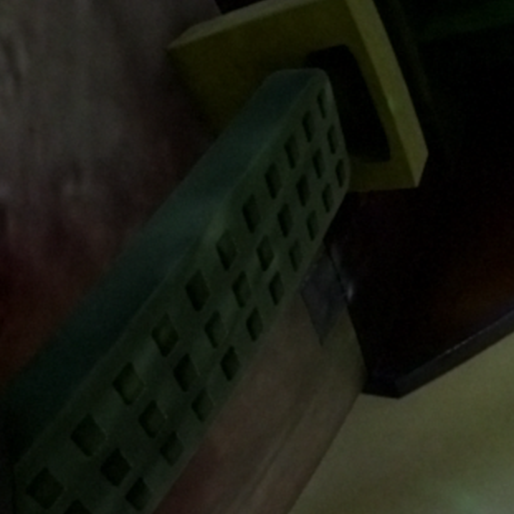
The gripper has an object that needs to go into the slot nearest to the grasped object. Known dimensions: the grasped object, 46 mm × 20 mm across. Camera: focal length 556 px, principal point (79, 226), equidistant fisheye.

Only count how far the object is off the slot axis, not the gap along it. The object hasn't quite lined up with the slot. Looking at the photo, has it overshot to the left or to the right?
It has overshot to the left.
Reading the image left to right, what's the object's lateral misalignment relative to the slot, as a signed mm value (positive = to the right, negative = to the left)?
-6.8 mm
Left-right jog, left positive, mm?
-6.8 mm
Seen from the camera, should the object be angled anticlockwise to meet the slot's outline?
Yes
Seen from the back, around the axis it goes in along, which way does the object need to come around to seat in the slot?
Counterclockwise
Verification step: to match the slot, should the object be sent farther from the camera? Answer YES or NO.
NO
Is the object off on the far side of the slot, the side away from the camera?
Yes
